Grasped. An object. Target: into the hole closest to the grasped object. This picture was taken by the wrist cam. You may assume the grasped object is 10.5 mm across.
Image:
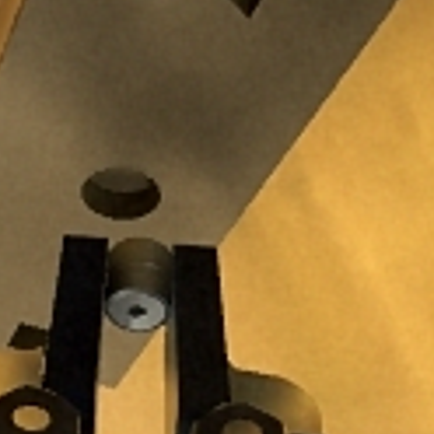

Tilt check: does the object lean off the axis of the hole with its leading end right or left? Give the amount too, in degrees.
Right, 0.4°
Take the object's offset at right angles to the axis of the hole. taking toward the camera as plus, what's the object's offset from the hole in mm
+6.4 mm
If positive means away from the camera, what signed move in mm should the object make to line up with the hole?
+6.4 mm
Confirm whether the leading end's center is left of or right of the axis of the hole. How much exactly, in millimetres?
Right, 3.9 mm
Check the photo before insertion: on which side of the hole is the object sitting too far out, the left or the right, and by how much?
The right, 3.9 mm
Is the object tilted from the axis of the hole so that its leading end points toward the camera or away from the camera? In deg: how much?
Away, 5.8°
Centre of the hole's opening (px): (120, 194)
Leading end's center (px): (140, 258)
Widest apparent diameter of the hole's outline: 80 px
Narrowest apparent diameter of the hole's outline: 51 px
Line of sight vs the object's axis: 47.2°
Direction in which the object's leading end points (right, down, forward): [0.09, -0.66, 0.75]
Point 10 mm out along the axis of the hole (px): (117, 240)
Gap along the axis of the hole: 18.4 mm
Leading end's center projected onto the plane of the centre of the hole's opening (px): (145, 172)
